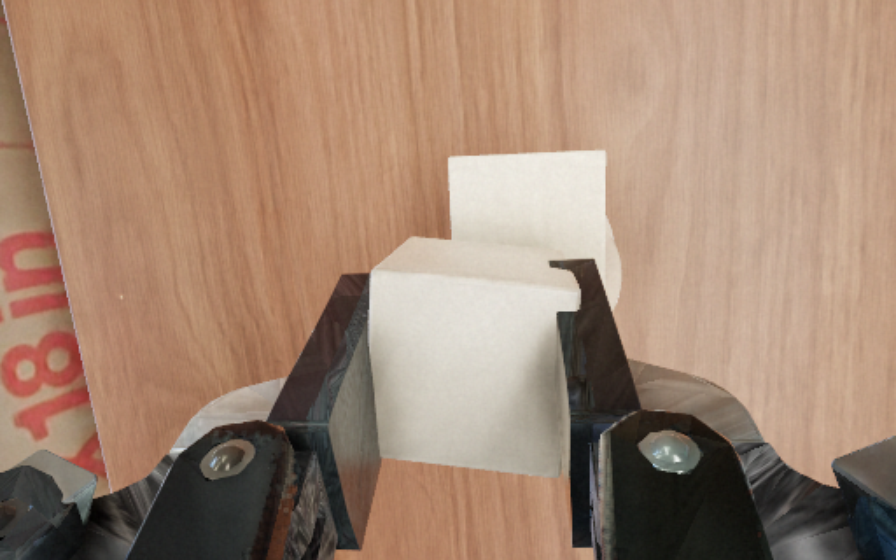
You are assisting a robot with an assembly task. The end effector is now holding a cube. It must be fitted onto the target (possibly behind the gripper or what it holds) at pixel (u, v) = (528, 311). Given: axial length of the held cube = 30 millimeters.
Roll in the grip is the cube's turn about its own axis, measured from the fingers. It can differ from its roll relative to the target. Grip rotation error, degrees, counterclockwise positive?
-8°

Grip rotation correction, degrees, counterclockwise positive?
+8°

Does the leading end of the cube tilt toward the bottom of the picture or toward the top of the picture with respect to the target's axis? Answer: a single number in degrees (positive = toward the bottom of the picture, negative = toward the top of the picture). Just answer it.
-1

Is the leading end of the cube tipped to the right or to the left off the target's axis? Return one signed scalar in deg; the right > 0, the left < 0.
-2

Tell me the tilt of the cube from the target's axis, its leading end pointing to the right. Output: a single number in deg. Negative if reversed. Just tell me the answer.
-2

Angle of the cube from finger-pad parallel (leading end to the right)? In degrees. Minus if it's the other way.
0

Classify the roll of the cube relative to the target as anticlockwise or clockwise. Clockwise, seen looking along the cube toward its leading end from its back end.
Clockwise

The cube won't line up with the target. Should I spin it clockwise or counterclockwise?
Spin it 7° counterclockwise.
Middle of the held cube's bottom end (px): (480, 315)
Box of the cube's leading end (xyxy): [401, 235, 566, 393]
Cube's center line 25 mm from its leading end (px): (472, 363)
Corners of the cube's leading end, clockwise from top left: (409, 235), (566, 249), (548, 393), (401, 377)
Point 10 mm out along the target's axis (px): (528, 325)
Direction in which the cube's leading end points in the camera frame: [0.11, -0.22, 0.97]
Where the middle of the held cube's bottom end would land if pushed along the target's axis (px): (482, 309)
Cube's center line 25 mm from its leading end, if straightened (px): (466, 360)
